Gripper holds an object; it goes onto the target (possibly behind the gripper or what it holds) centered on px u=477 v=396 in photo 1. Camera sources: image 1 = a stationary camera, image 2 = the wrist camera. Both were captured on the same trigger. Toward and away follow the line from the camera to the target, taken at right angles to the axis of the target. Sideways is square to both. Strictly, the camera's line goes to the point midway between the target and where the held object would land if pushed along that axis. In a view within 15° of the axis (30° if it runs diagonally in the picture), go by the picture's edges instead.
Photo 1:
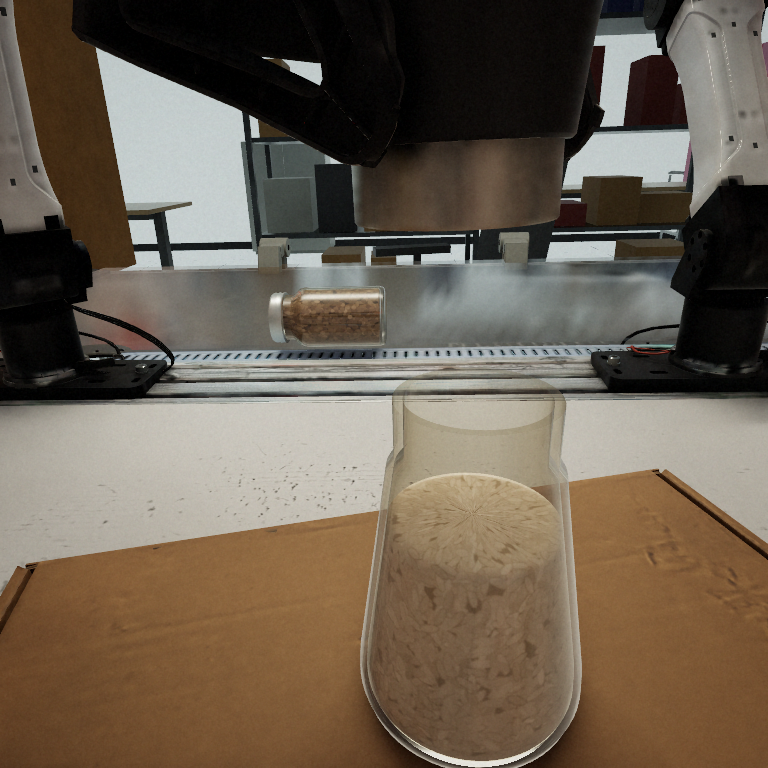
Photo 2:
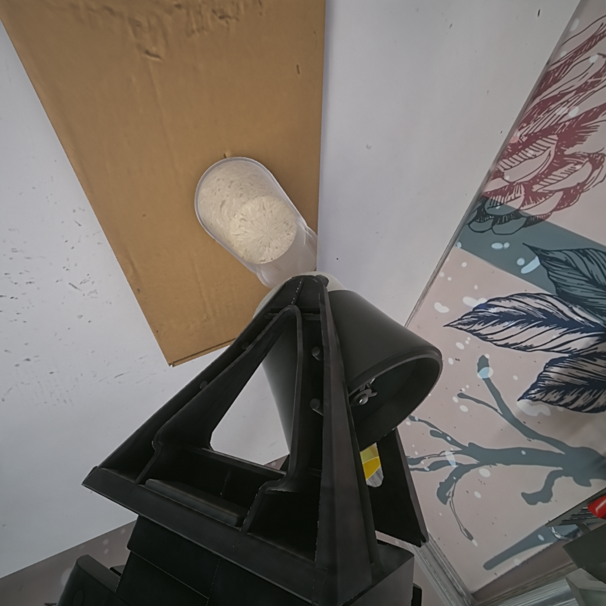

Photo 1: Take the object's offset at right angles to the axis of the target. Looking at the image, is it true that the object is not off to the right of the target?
Yes
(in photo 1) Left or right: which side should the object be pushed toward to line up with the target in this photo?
right
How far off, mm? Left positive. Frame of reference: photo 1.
6.3 mm
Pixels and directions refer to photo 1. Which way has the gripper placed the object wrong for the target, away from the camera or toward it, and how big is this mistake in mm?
Away from the camera, 14.1 mm.
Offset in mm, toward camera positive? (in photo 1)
-14.1 mm
